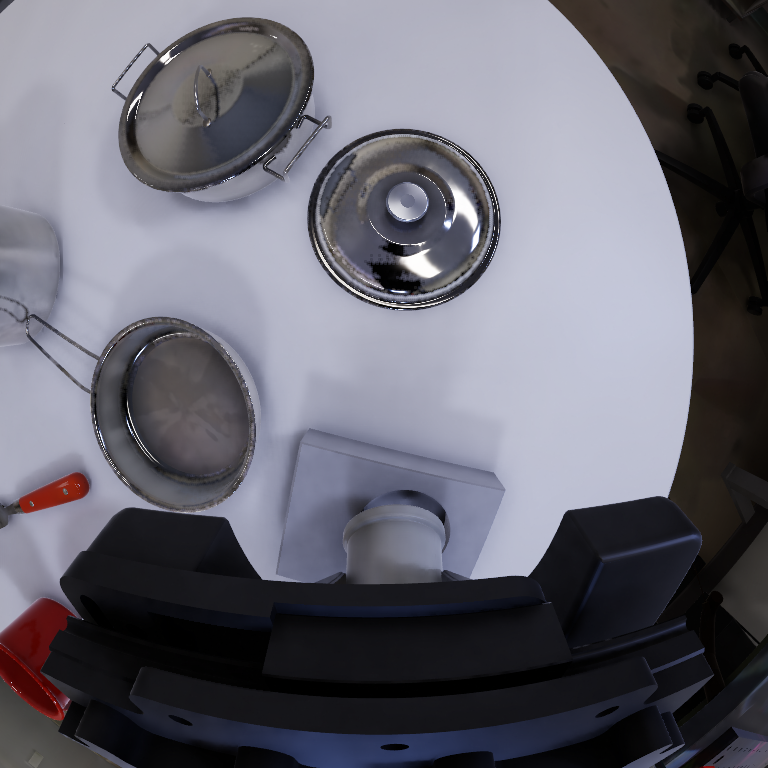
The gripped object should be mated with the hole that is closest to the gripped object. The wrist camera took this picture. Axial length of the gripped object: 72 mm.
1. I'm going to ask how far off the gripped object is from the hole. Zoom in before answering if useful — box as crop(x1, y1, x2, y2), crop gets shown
crop(240, 430, 430, 620)
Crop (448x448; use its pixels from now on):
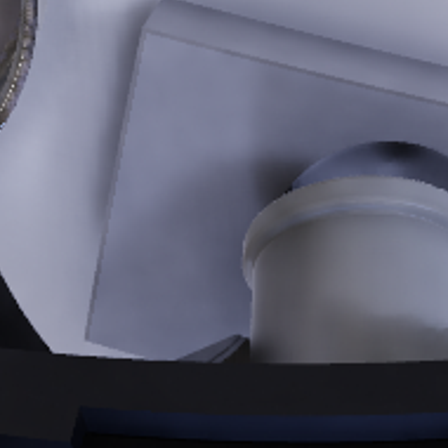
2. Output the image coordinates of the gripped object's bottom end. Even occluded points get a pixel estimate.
(362, 246)
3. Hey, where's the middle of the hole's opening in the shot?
(382, 246)
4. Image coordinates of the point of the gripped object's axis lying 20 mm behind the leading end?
(365, 338)
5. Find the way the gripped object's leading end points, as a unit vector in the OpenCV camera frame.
[-0.01, -0.57, 0.82]
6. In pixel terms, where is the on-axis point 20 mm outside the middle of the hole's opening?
(386, 301)
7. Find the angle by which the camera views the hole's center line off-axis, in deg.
31°
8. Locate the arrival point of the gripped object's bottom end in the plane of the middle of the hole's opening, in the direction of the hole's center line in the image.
(361, 215)
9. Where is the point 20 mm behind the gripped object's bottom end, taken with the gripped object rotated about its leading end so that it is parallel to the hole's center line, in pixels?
(365, 305)
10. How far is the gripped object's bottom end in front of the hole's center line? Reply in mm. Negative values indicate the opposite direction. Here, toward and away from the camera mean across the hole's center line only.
7.8
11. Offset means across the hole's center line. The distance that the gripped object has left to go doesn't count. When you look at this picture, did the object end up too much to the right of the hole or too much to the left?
left
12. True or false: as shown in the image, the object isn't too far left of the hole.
False
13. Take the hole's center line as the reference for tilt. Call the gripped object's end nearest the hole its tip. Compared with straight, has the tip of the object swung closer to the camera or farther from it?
closer
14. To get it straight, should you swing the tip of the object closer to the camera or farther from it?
farther
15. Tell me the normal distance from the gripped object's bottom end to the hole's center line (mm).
8.7 mm
